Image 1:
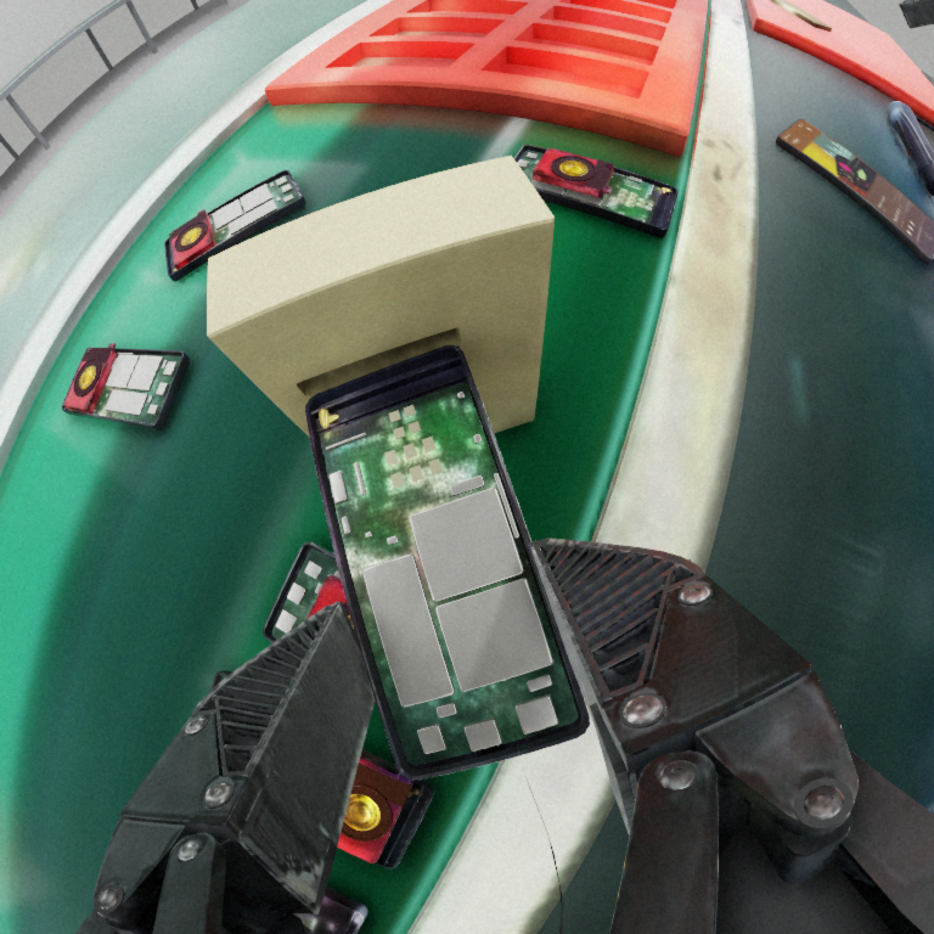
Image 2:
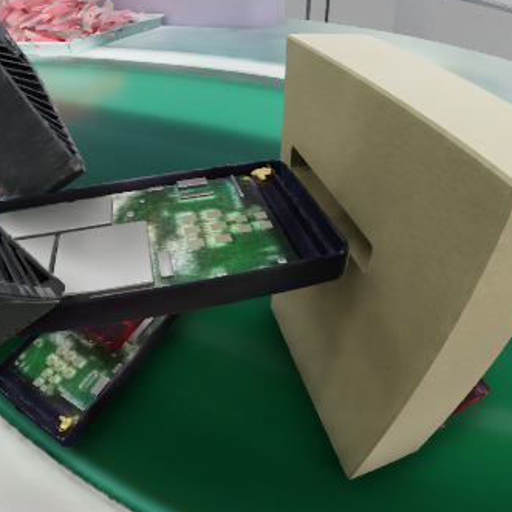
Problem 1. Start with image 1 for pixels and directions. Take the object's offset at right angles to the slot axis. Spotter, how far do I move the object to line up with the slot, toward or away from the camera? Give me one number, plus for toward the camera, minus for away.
+2.3 mm
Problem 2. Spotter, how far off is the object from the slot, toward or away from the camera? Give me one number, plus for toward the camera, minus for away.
-2.3 mm
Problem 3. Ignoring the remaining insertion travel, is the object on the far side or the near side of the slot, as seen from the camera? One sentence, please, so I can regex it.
It is on the far side.
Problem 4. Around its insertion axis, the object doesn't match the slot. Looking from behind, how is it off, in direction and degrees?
Counter-clockwise by 3°
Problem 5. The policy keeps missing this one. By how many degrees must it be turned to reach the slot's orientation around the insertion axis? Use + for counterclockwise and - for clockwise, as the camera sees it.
-3°
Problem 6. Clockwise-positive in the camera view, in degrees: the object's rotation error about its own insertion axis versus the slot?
-3°
